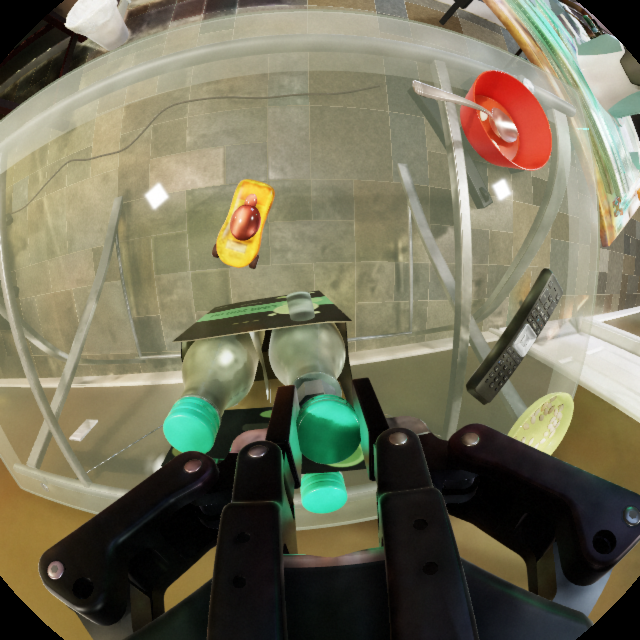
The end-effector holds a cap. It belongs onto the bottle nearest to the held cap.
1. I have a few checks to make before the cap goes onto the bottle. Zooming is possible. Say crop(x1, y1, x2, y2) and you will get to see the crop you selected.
crop(260, 370, 370, 480)
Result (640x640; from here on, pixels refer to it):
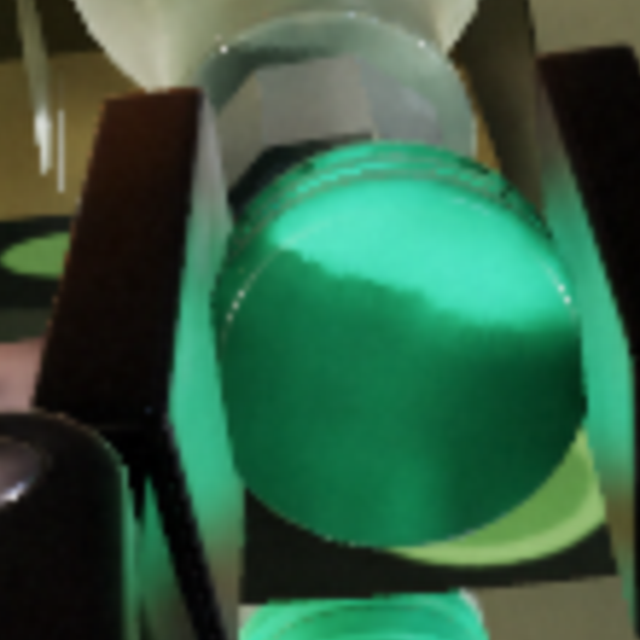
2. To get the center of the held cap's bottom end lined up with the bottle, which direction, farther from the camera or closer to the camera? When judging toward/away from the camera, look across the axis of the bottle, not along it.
closer
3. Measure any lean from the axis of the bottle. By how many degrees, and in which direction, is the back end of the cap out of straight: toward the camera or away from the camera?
21°, toward the camera
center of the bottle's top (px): (338, 245)
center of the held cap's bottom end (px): (388, 309)
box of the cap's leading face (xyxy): [210, 137, 565, 472]
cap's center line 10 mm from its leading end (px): (394, 350)
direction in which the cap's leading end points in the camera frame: [-0.01, 0.09, 1.00]
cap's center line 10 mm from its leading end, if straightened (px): (408, 396)
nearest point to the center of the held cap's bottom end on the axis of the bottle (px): (346, 292)
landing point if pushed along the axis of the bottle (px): (378, 263)
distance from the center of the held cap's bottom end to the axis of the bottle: 4 mm
